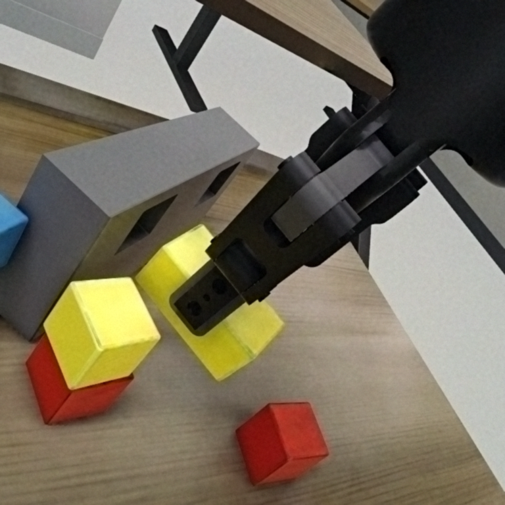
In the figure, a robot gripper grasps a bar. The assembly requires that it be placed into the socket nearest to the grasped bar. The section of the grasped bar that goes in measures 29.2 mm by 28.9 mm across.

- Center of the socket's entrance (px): [146, 224]
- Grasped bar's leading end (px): [168, 249]
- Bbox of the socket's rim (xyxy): [113, 193, 178, 256]
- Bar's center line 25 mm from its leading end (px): [202, 291]
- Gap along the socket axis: 16 mm
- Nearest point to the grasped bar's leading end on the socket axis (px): [171, 247]
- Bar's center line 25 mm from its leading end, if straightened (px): [207, 286]
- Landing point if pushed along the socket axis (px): [143, 225]

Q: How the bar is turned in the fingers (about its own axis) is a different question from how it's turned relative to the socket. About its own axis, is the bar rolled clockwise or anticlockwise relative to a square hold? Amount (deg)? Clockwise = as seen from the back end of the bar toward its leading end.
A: Anticlockwise, 12°

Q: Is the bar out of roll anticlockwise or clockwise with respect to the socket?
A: Anticlockwise

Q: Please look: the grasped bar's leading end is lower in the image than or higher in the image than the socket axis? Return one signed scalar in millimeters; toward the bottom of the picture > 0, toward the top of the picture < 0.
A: 2

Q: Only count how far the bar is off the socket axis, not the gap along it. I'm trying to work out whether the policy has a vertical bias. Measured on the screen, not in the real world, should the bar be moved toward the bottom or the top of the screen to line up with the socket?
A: Top

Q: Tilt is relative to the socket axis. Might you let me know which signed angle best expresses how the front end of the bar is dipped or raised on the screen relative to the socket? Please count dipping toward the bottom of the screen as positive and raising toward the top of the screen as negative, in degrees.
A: -7°

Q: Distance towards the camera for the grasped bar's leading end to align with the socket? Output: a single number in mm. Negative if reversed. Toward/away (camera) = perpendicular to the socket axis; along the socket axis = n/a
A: -3
